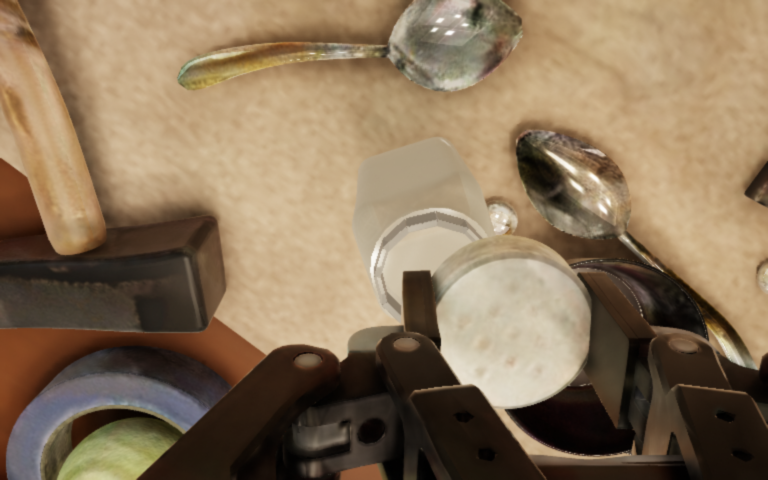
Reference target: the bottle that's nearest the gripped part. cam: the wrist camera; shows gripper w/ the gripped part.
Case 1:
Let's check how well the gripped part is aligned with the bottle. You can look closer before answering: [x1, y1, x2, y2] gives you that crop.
[280, 70, 690, 480]
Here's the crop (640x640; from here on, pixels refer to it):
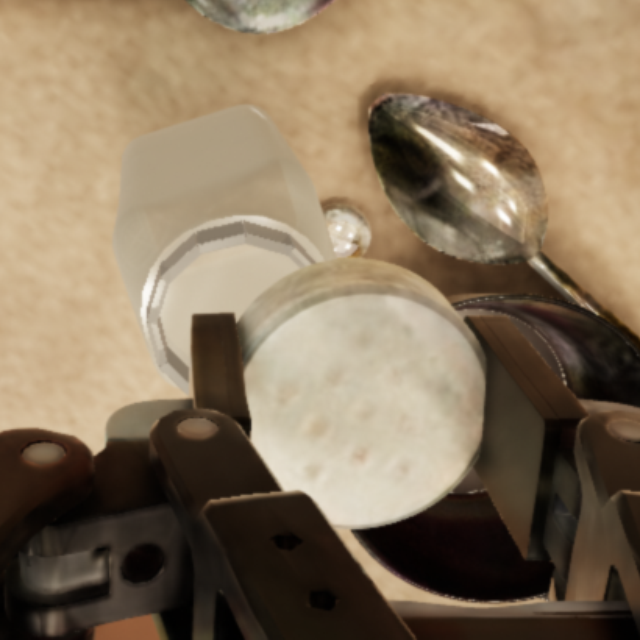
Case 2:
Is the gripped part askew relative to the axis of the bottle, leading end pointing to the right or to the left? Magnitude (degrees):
1° left
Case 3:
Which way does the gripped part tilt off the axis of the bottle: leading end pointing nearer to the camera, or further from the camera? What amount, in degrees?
0°
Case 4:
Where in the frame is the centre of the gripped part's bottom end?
(343, 372)
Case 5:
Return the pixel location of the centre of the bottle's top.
(241, 325)
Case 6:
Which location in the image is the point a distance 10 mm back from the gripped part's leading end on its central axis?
(354, 398)
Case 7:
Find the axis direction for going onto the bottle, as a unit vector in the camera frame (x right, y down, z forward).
[0.00, -0.30, 0.95]
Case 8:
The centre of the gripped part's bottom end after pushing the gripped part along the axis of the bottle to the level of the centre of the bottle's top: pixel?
(323, 323)
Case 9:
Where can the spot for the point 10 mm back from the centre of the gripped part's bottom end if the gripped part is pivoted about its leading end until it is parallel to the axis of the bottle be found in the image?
(353, 398)
